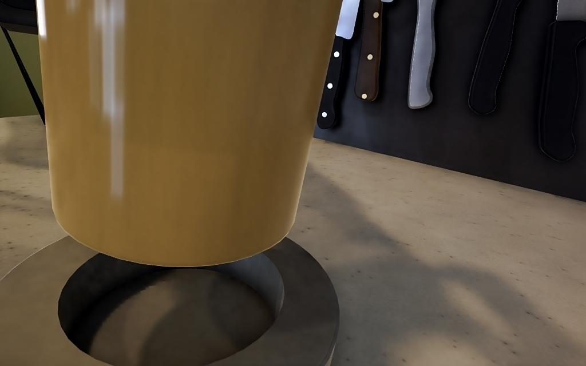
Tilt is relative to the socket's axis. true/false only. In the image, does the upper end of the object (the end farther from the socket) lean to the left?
false
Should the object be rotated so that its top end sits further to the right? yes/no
no
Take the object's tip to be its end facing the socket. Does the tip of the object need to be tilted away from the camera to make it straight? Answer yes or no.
no
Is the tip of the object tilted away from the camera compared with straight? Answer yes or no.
yes
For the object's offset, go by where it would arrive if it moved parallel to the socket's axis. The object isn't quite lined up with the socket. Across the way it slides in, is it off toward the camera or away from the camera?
away
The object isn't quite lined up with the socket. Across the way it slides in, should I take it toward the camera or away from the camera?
toward
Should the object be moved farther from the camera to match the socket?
No
